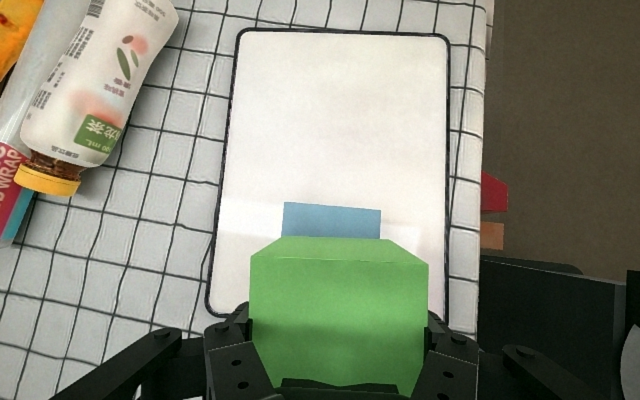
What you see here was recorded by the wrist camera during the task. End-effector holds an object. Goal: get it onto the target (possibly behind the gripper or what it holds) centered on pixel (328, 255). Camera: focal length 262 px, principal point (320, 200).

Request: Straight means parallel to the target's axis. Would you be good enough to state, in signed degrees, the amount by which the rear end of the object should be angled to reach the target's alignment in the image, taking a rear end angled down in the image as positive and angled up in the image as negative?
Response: -6°

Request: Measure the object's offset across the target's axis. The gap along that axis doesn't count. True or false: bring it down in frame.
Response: False

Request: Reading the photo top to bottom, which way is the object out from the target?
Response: Toward the bottom

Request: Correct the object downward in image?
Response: No

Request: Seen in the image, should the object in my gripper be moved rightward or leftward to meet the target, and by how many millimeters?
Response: Leftward, 3.9 mm

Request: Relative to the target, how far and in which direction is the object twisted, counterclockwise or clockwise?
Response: It's twisted 3° counterclockwise.

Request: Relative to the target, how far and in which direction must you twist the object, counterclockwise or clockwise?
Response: Twist it 3° clockwise.
